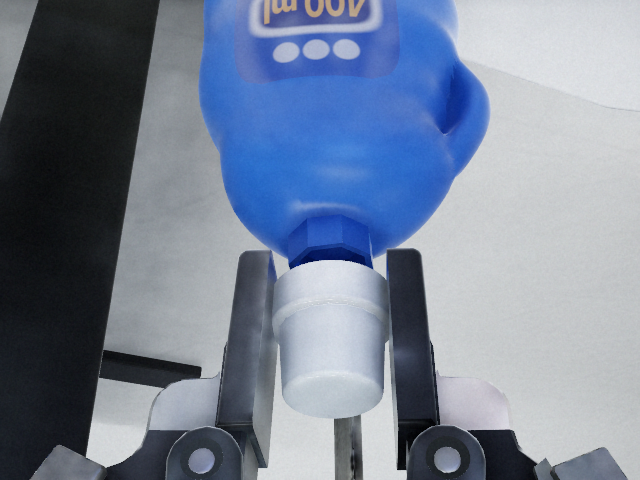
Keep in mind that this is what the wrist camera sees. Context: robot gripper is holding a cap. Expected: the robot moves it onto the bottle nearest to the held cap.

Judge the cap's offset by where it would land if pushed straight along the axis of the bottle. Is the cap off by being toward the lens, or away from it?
Toward the lens, 8.4 mm.
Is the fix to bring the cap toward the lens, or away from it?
Away from the lens, 8.4 mm.
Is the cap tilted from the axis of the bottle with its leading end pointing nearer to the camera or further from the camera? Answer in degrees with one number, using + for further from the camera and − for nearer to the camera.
1
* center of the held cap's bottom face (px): (331, 294)
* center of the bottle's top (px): (331, 269)
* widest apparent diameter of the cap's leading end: 120 px
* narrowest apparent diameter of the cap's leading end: 68 px
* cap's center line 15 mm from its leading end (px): (332, 358)
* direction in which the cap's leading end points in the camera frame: [-0.01, -0.79, 0.62]
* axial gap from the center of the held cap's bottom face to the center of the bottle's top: 12.3 mm
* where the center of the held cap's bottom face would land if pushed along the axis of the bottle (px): (329, 247)
